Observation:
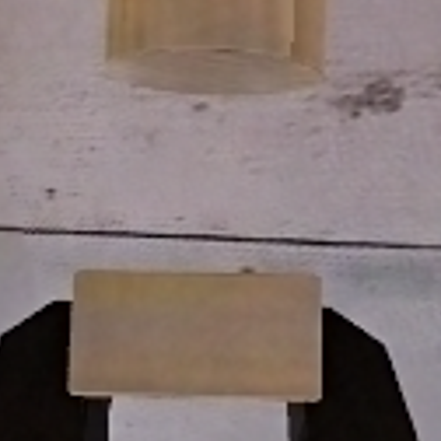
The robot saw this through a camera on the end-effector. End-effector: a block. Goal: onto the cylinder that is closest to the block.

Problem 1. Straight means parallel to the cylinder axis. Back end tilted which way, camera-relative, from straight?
Toward the camera.
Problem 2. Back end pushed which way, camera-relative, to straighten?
Away from the camera.
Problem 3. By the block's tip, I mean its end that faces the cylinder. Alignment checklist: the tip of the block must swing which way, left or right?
right
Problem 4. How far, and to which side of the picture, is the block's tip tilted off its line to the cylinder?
2° to the left
